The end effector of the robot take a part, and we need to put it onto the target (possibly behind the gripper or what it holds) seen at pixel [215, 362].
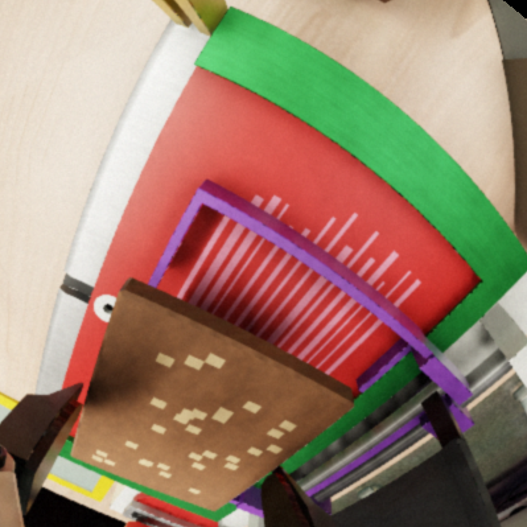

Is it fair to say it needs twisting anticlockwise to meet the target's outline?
No
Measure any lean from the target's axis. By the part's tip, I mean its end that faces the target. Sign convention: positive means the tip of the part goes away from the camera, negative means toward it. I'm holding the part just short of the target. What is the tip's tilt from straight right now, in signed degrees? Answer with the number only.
-3
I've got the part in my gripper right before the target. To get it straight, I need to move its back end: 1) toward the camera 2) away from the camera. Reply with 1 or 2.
1
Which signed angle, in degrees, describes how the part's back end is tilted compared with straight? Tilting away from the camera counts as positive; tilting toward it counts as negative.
+3°
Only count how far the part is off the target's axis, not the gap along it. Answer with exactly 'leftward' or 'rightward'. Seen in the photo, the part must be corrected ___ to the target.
rightward
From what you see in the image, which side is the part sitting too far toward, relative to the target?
The left
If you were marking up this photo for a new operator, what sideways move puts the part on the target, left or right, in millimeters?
Right, 6.1 mm
